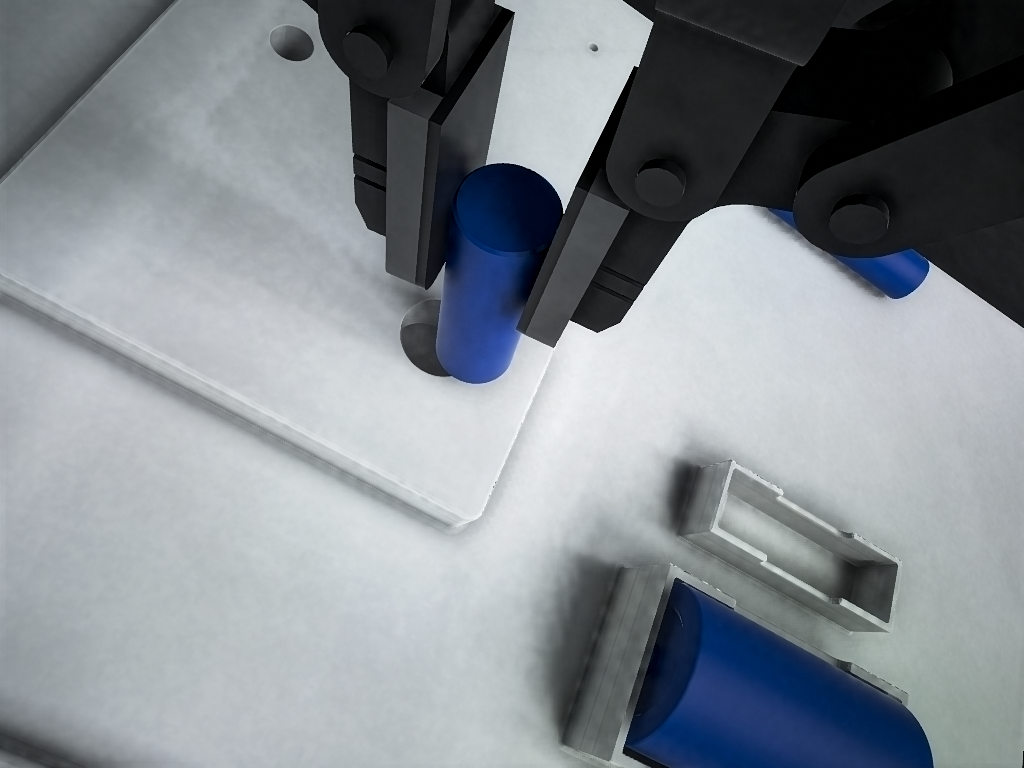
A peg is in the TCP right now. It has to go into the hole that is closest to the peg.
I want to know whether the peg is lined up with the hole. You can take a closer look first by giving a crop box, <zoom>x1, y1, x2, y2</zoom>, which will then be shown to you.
<zoom>330, 100, 760, 530</zoom>
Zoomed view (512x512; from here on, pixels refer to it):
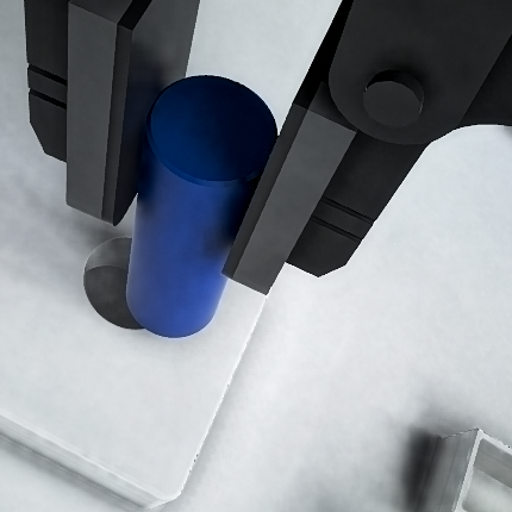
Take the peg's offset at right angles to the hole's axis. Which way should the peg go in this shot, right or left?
It should go left.
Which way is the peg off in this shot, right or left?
It's off to the right.
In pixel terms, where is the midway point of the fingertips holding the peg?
x=204, y=170
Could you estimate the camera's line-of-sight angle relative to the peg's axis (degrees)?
25°
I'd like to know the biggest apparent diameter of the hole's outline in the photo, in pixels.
97 px
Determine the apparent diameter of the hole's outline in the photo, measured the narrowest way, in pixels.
86 px
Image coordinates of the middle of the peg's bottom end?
x=172, y=295
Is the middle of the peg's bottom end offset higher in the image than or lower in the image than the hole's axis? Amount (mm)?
Lower, 2.6 mm
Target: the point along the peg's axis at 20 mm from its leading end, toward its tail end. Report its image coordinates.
x=185, y=241
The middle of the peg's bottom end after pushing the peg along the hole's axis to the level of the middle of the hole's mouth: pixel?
x=166, y=301
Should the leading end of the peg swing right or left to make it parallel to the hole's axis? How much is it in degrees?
Left, 13°
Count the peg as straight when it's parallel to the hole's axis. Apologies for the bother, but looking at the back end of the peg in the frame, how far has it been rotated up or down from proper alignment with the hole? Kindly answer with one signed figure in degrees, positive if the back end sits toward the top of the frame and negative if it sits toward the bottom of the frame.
+4°
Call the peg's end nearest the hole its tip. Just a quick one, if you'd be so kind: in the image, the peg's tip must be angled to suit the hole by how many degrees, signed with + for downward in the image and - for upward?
-4°
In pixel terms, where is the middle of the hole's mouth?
x=131, y=282
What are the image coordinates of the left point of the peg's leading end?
x=125, y=294
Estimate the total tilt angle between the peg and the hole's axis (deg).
13°
